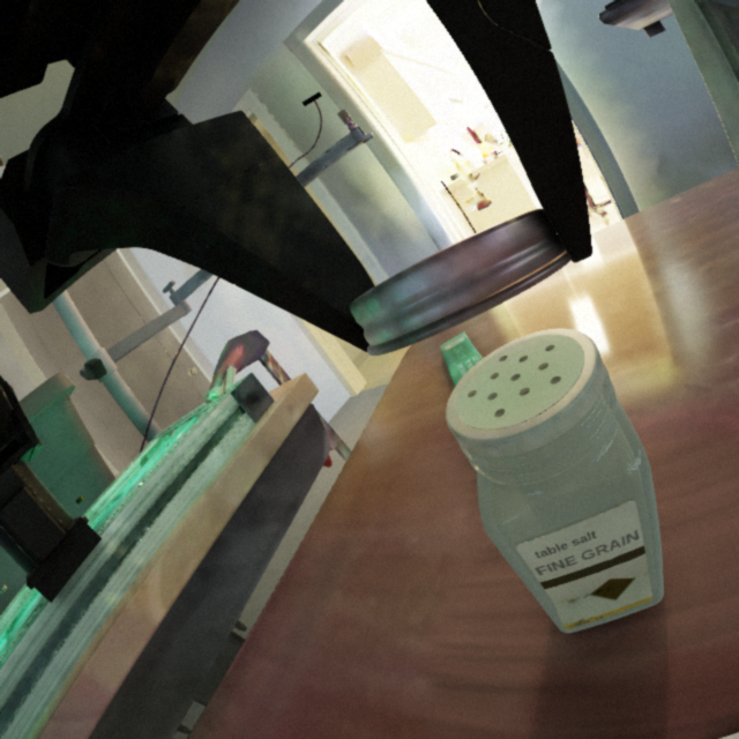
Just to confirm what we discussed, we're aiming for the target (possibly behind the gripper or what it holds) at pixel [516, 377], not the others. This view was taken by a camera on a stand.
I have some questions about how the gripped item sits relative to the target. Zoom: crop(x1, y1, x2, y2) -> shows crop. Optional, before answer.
crop(330, 190, 690, 550)
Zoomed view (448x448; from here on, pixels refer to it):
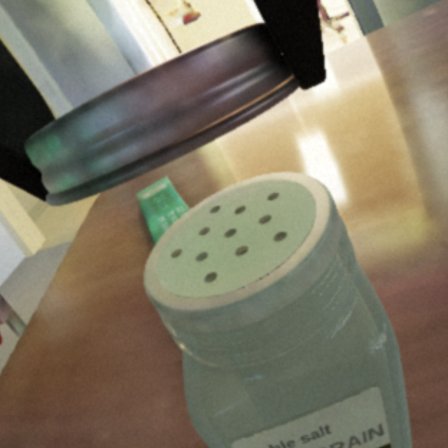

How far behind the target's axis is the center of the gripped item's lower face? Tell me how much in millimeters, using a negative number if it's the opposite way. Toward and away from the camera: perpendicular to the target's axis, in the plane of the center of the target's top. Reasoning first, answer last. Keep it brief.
Leading end at (175, 140), target at (231, 233)
Gap along the axis ≈ 21.7 mm
Pushed straight on, it lands at (233, 245)
Its miss has a component of 11.7 px toward the viewer
Scale that way ≈ 2.83 px/mm
Offset = 11.7 / 2.83 = 4.1 mm
=> -4.1

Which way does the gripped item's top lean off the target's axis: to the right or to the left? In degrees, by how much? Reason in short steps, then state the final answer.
Leading end at (175, 140)
10 mm back along its center line: (146, 83)
If it were straight, that would be at (142, 86)
The difference has a component of 5.4 px to the right
At about 6.39 px/mm, that's 5.4 / 6.39 = 0.8 mm
Its top leans asin(0.8 / 10) = 5° that way, so its leading end points to the left
=> Right, 5°

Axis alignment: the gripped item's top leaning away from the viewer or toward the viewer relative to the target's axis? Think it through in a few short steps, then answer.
If it were straight, the gripped item would be seen about 73° from end-on
It's seen about 84° from end-on
Its top leans 84 - 73 = 11° away from the viewer, so its leading end points toward the viewer
=> Away
